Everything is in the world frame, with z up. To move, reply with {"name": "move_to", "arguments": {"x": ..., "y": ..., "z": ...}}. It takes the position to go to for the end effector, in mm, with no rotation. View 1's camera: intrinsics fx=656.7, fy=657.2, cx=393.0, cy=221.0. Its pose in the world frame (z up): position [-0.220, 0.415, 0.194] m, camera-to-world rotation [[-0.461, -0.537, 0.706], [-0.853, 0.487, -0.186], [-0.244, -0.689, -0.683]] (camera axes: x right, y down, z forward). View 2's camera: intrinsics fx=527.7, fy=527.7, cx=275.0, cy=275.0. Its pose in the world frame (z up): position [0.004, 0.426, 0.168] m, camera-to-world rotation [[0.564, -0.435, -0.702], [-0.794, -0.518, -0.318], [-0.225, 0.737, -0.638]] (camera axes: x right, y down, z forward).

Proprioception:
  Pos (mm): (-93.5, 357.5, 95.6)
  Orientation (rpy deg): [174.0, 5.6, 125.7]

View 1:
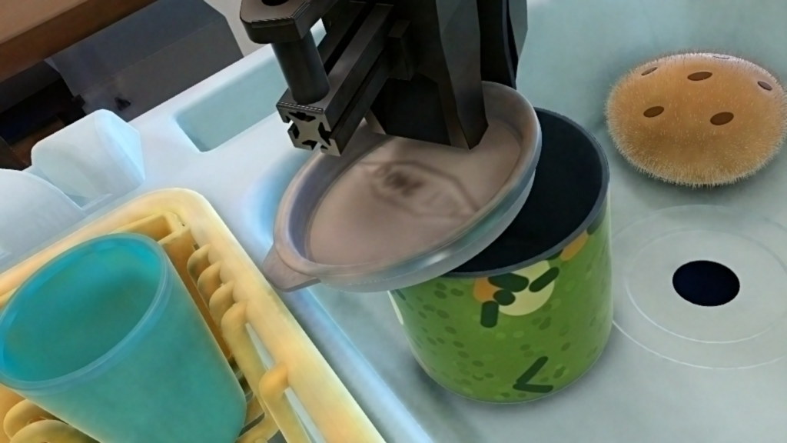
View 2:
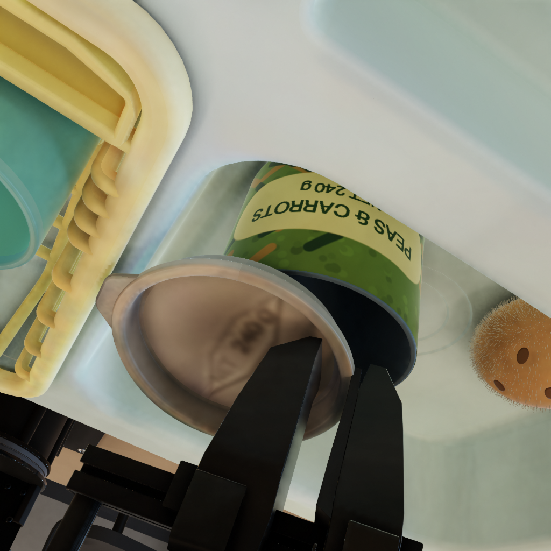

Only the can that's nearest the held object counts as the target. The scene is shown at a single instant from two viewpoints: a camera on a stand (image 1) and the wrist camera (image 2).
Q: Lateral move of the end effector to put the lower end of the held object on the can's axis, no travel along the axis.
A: {"name": "move_to", "arguments": {"x": -90.3, "y": 338.9, "z": 95.6}}

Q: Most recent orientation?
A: [174.0, 5.6, 125.7]
